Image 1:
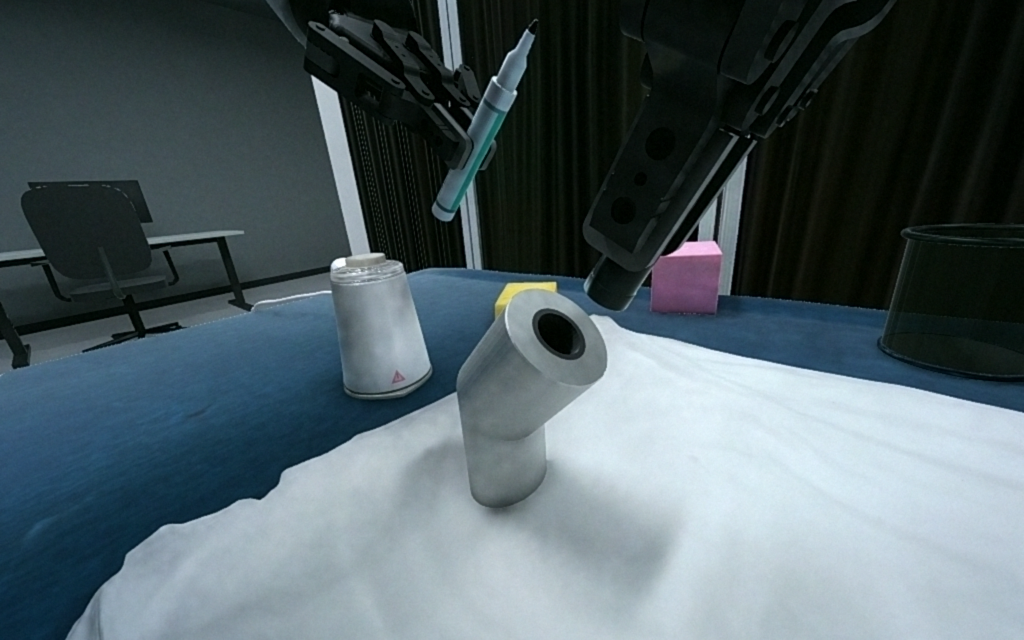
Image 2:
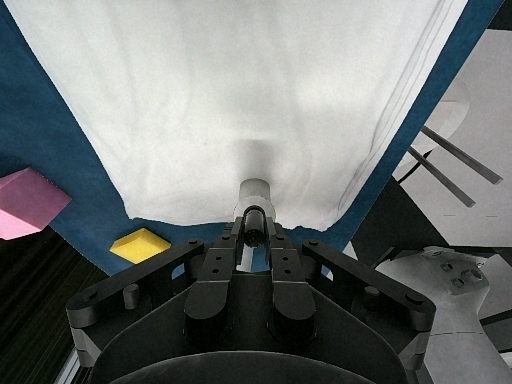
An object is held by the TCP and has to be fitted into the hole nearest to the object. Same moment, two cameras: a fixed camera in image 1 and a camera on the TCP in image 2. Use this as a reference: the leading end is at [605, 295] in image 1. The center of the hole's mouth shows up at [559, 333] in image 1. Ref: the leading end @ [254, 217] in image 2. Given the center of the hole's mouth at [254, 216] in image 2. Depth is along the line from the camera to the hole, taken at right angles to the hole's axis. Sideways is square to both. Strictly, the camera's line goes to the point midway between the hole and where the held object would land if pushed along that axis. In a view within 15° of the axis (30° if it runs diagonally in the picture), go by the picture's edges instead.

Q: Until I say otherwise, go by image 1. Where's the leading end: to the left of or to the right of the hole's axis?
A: Right
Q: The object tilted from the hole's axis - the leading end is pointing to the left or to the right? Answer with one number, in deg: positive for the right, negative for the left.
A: 11
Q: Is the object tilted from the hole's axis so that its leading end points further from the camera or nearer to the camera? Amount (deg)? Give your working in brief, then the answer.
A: If it were straight, the object would be seen about 60° from end-on
It's seen about 63° from end-on
Its rear end leans 63 - 60 = 3° further from the camera, so its leading end points nearer to the camera
Answer: Nearer, 3 degrees
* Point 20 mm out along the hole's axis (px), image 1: [590, 300]
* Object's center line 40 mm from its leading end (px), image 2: [254, 236]
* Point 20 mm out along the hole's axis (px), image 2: [254, 219]
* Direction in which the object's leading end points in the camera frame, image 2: [0.00, -0.21, 0.98]
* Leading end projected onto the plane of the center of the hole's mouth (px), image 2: [254, 214]
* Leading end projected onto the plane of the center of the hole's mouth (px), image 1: [563, 338]
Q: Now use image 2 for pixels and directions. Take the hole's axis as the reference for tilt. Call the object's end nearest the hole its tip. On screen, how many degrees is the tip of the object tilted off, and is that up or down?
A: 11°, up
